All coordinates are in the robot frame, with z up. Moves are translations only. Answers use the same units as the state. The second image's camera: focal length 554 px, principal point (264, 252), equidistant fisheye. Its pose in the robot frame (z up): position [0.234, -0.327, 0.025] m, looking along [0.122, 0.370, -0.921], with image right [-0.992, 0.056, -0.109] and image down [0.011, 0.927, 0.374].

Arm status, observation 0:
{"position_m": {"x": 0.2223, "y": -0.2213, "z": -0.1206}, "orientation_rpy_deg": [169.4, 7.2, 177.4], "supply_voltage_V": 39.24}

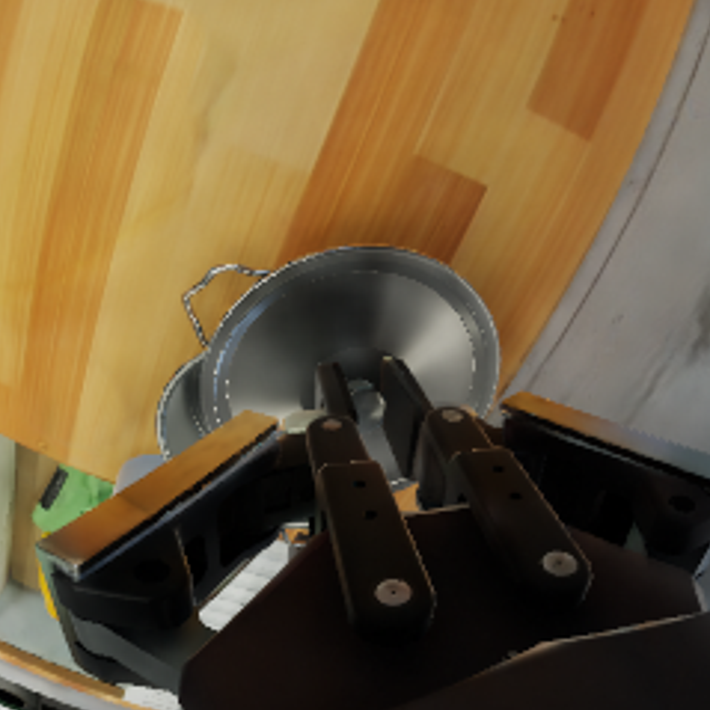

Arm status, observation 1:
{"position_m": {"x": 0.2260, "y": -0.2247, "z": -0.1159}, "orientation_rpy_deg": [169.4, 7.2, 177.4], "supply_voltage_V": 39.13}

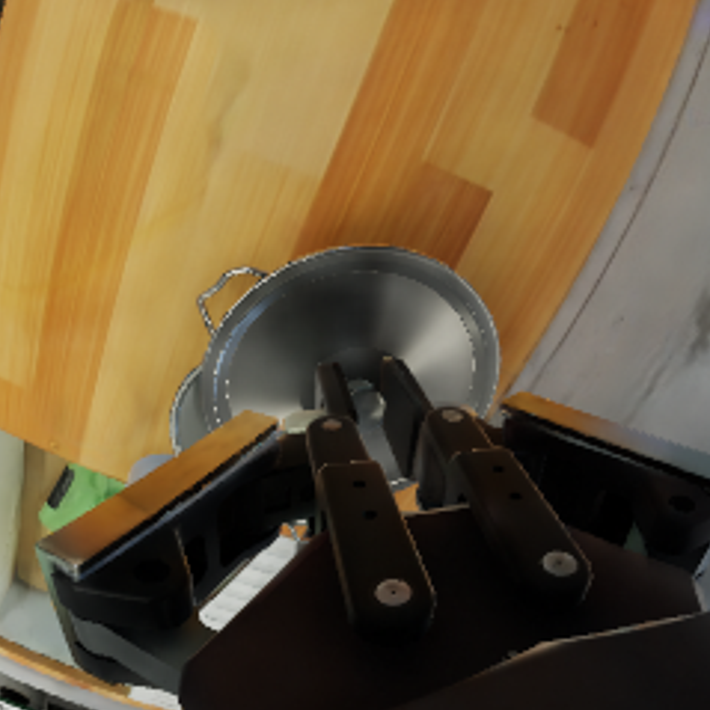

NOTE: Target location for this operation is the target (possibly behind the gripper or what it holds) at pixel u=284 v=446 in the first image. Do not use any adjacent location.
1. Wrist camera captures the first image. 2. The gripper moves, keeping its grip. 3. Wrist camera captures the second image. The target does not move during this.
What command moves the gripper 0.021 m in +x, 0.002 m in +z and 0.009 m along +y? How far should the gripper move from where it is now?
{"x": 0.0210, "y": 0.0090, "z": 0.0020}

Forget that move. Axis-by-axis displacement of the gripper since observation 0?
{"x": 0.0037, "y": -0.0034, "z": 0.0047}
